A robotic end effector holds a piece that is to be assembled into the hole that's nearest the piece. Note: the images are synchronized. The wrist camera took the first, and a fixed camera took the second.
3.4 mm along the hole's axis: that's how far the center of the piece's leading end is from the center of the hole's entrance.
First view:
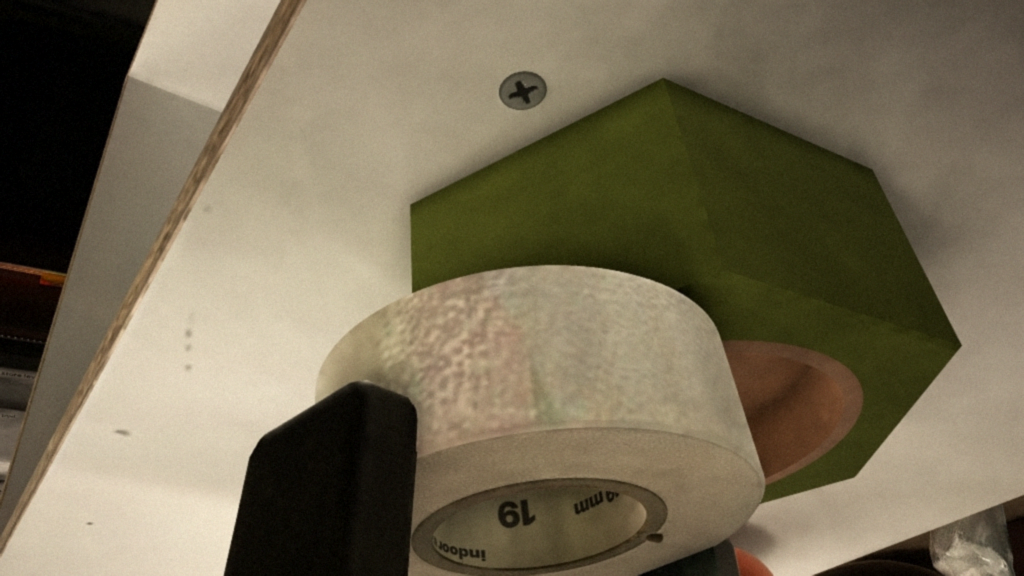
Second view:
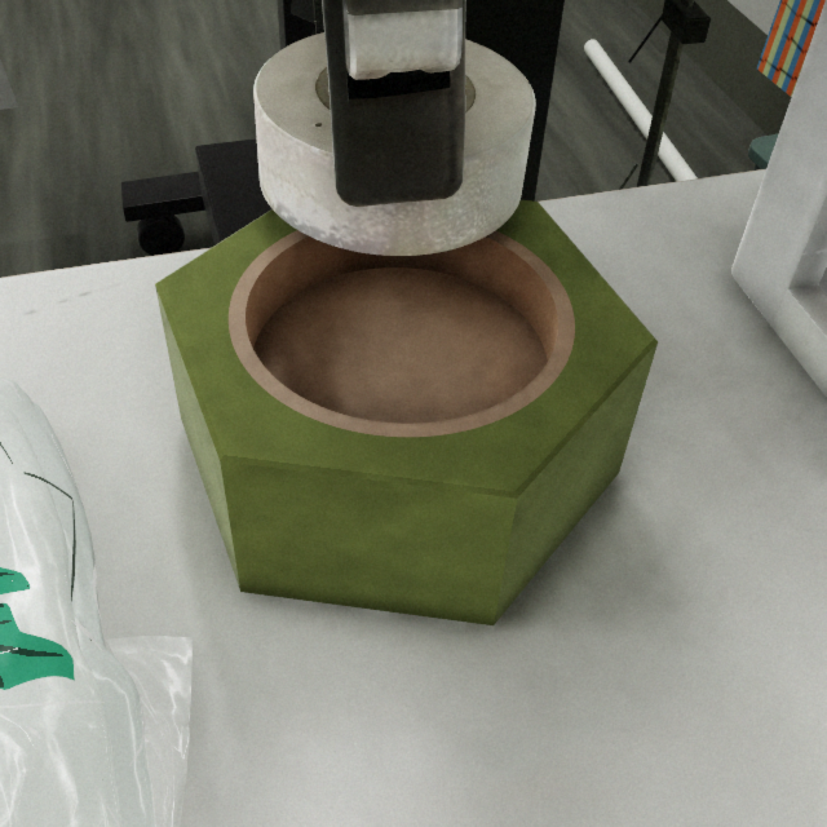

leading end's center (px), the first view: [521, 390]
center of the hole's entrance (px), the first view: [669, 443]
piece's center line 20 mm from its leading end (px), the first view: [540, 533]
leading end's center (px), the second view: [391, 177]
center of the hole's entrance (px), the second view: [402, 309]
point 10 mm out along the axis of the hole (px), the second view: [404, 266]
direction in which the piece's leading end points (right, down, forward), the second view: [-0.06, 0.69, 0.72]
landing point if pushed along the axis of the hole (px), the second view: [391, 191]
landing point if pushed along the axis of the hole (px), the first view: [519, 368]
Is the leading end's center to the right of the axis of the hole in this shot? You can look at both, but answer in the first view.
no
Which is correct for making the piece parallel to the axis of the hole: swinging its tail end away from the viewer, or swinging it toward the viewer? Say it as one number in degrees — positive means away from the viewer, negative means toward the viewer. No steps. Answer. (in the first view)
0
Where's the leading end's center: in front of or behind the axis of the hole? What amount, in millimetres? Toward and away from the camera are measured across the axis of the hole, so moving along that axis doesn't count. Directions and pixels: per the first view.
in front, 32.5 mm
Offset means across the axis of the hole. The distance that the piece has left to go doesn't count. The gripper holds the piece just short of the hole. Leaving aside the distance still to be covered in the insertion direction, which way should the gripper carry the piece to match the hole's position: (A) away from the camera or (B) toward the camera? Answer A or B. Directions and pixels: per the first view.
A
